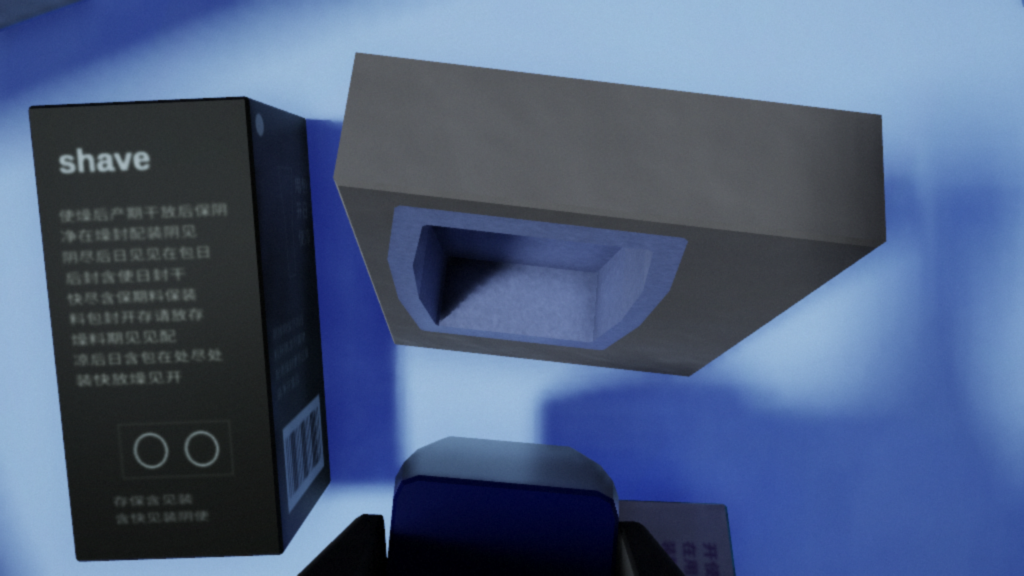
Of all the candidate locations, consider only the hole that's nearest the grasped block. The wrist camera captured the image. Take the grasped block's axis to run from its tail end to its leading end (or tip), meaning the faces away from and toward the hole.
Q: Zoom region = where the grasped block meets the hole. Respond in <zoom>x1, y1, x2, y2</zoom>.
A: <zoom>250, 16, 810, 576</zoom>
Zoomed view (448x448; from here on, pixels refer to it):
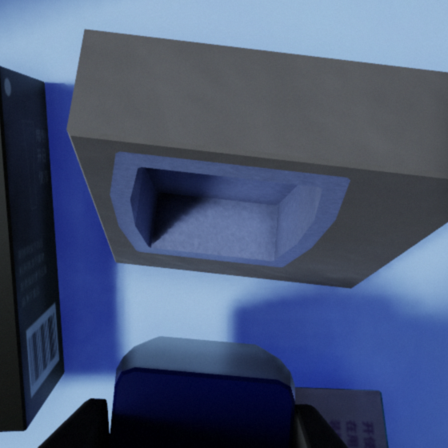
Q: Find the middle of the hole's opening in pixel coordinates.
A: [219, 223]
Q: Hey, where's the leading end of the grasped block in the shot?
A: [207, 353]
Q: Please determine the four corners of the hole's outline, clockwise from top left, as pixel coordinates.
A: [123, 165], [337, 189], [283, 262], [139, 246]
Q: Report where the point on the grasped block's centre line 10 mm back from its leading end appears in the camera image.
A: [202, 408]
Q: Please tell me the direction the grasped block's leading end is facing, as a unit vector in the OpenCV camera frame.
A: [0.09, -0.99, 0.09]
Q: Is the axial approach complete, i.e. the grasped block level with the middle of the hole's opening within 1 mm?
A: No
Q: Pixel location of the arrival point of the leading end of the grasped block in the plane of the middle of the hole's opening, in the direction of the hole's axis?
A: [220, 220]
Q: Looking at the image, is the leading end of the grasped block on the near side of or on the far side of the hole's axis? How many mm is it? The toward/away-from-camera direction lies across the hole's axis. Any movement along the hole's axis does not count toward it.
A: 2 mm to the near side
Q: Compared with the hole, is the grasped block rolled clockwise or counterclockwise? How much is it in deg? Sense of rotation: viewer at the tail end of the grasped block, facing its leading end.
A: 2 degrees counterclockwise
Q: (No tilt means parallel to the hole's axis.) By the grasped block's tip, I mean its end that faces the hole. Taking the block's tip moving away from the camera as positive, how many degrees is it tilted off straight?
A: -12°
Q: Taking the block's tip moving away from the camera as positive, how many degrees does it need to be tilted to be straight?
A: 12°
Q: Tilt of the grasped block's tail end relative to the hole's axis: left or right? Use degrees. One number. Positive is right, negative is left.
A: 1
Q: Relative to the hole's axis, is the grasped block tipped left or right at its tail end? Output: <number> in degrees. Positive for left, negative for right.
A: -1
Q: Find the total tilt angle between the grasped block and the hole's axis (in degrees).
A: 12
